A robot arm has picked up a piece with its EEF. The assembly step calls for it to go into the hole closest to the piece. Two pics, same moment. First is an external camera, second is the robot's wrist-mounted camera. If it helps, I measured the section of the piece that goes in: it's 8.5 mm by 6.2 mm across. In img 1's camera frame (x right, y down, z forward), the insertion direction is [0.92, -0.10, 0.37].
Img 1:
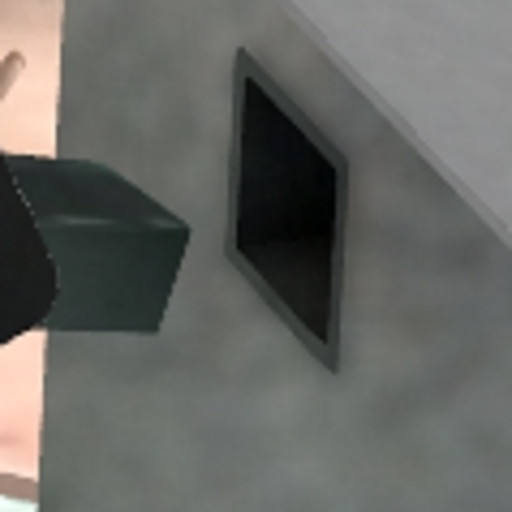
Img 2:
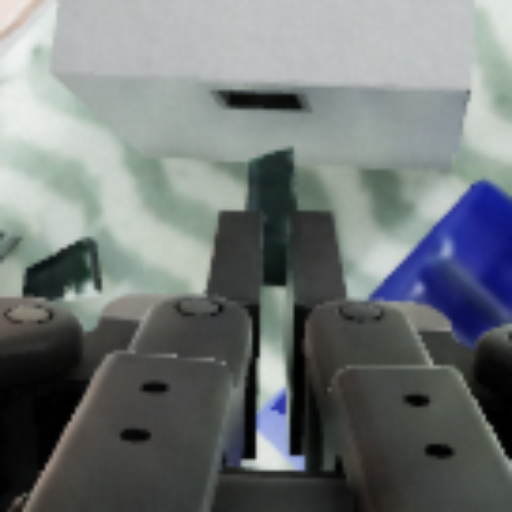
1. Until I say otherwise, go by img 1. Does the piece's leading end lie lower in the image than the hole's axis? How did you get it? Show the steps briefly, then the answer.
Leading end at (161, 260), hole at (285, 209)
Gap along the axis ≈ 8.4 mm
Pushed straight in, it lands at (313, 240)
Its miss has a component of 33.6 px down in the image
Scale that way ≈ 19.59 px/mm
Offset = 33.6 / 19.59 = 1.7 mm
Answer: yes

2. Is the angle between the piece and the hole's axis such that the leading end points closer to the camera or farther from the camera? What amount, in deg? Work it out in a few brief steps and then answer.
If it were straight, the piece would be seen about 69° from end-on
It's seen about 62° from end-on
Its back end leans 69 - 62 = 7° closer to the camera, so its leading end points farther from the camera
Answer: 7 degrees farther

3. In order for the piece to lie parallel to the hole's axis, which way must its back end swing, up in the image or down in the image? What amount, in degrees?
12 degrees down

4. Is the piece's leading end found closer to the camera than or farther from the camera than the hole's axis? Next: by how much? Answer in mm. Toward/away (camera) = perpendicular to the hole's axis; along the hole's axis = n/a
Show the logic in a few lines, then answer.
Img 1: leading end at (161, 260), hole at (285, 209)
Img 2: leading end at (280, 154), hole at (261, 101)
Let g be the gap along the axis, d the offset away from img 1's camera, and s the offset downward in img 1
s ≈ 1.7 mm
In img 1 it looks 6.6 mm out along the axis: 0.93 g + 0.37 d = 6.6
In img 2 it looks 3.6 mm across the axis (right is positive): -0.8 d + 0.6 s = 3.6
Solving: g = 8.4 mm, d = -3.2 mm
Answer: 3.2 mm closer

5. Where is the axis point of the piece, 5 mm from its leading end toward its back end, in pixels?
(74, 252)

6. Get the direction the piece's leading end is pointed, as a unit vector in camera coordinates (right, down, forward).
[0.87, 0.12, 0.47]

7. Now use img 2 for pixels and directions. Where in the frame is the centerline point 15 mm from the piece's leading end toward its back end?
(273, 245)

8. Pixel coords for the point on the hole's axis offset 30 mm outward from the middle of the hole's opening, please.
(247, 292)

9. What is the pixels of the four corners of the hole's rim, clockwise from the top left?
(217, 91), (297, 94), (303, 110), (227, 107)

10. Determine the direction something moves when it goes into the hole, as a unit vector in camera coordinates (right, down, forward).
[0.06, -0.97, 0.23]

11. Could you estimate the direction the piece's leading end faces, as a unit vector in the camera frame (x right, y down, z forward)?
[0.06, -0.89, 0.46]

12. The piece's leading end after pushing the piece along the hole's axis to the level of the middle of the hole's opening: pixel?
(284, 101)

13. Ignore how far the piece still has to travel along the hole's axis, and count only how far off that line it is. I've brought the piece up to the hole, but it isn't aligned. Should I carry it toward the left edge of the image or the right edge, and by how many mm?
The left edge, 3.6 mm

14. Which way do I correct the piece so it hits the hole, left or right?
left

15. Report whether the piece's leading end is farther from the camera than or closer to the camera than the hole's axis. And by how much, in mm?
0.5 mm closer
